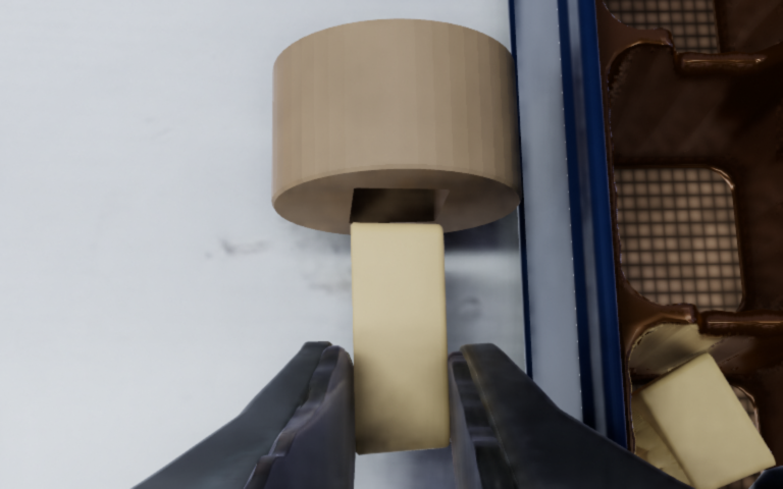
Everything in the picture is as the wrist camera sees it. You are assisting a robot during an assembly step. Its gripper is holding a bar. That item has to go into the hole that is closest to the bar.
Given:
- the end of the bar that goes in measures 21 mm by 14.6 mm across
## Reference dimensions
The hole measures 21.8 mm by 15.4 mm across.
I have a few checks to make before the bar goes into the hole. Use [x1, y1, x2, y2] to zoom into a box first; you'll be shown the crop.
[180, 39, 630, 489]
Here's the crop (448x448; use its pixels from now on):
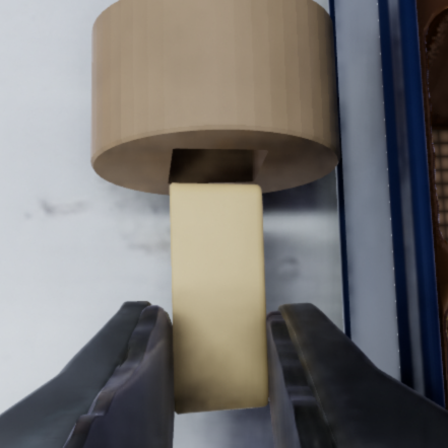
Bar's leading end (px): (214, 188)
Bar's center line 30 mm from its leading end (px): (221, 371)
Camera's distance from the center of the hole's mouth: 15.9 cm
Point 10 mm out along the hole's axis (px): (216, 224)
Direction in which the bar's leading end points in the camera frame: [-0.03, -0.99, 0.11]
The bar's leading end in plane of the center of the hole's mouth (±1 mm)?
No
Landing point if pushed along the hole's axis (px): (214, 164)
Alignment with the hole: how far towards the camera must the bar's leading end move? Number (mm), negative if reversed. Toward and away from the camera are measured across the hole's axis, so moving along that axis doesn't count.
-2
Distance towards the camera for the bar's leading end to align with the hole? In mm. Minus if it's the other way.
-2
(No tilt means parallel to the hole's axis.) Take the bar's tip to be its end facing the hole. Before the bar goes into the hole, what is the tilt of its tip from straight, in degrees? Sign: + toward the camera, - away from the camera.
+7°
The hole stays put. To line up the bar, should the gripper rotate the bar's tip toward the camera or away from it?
Rotate the tip 7° away from the camera.
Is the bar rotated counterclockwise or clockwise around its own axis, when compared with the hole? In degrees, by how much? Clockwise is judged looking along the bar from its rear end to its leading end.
Counterclockwise, 4 degrees
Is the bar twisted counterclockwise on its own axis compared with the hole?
Yes
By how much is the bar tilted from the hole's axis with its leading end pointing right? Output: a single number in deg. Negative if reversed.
-1
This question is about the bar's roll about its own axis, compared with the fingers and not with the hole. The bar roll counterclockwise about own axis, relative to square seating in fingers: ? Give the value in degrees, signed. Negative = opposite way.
-2
